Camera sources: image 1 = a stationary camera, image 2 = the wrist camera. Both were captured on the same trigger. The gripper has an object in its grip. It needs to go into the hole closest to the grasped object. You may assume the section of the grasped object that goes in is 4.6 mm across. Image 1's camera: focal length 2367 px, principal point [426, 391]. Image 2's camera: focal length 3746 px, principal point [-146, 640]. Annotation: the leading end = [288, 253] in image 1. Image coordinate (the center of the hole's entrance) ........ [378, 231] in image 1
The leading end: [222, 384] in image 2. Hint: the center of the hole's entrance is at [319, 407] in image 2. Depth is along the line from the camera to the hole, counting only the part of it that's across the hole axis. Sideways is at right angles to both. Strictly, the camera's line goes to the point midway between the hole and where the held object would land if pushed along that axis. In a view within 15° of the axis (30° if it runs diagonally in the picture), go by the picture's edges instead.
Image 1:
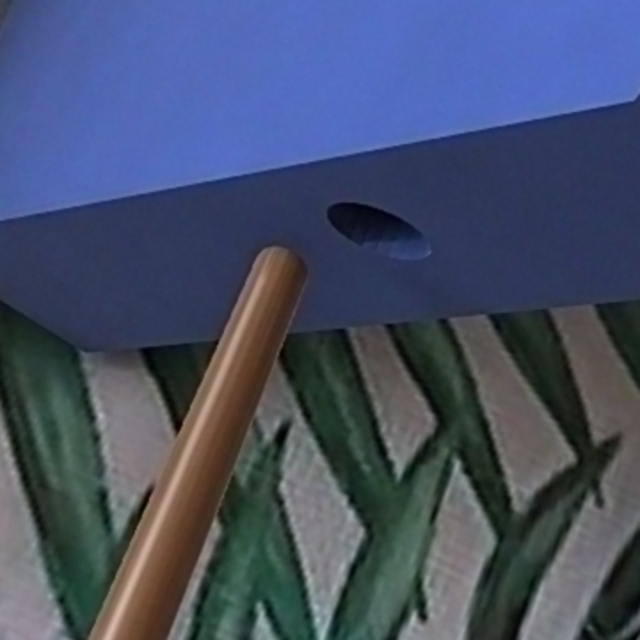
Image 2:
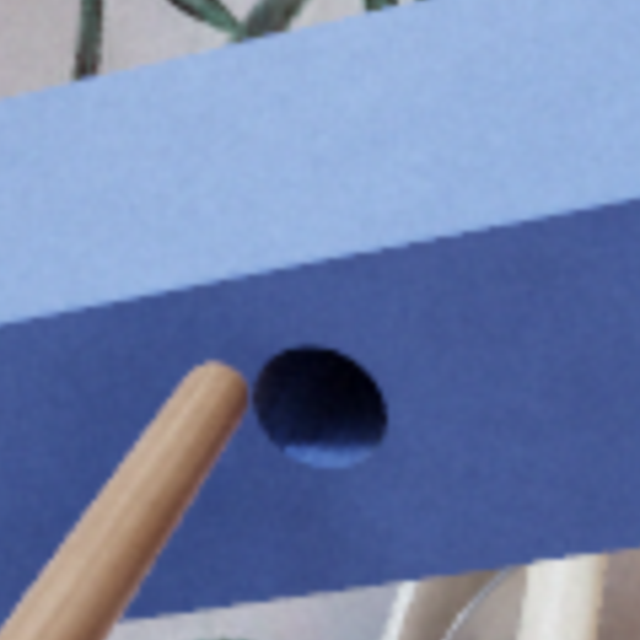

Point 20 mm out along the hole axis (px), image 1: [267, 500]
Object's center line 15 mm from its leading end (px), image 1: [203, 458]
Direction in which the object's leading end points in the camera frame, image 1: [0.34, -0.89, 0.30]
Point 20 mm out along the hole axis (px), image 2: [192, 608]
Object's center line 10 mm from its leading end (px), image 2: [154, 486]
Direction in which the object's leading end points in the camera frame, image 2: [0.41, -0.56, 0.72]
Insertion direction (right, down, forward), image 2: [0.40, -0.54, 0.74]
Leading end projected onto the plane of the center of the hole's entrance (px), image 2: [247, 349]
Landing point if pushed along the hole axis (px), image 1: [309, 203]
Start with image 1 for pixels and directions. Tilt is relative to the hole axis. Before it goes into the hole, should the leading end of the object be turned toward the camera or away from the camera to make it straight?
away
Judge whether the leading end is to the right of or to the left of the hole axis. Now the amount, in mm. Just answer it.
4.9 mm left
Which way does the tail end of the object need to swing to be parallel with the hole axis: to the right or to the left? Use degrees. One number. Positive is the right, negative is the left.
0
